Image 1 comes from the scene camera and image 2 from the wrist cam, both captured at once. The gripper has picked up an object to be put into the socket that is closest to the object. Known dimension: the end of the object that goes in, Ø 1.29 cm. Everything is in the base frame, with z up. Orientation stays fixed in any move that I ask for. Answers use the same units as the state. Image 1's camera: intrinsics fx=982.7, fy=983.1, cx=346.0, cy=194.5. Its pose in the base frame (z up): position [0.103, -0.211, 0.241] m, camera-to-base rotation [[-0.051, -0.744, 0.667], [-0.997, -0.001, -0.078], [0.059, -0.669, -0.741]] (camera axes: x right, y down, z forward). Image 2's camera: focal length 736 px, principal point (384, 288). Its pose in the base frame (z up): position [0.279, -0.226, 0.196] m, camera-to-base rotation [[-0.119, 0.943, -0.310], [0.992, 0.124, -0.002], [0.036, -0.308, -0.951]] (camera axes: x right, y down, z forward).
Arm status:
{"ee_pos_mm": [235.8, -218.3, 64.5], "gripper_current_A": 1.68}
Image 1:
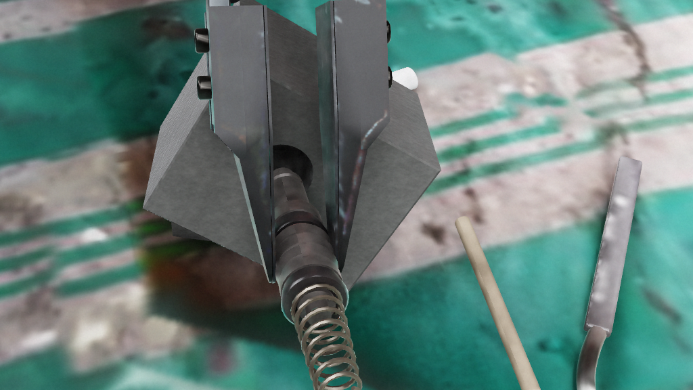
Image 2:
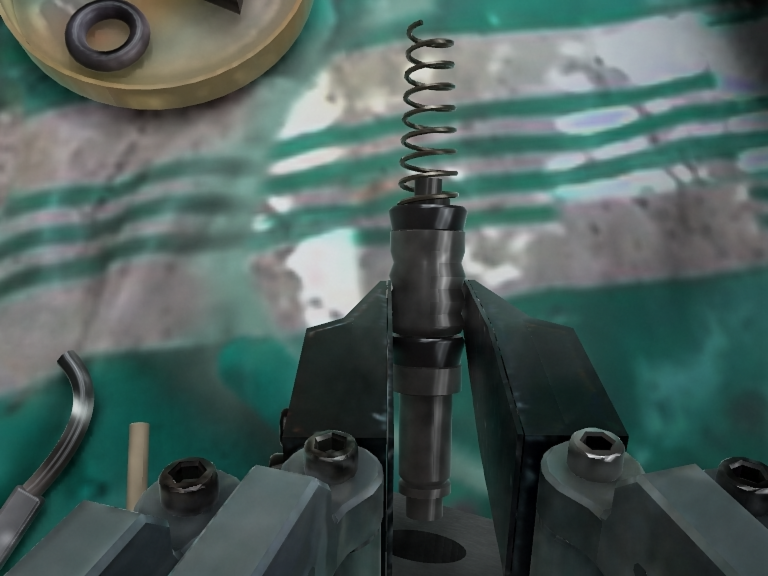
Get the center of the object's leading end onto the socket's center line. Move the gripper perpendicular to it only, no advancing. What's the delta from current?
[-0.5, 0.2, -1.6]
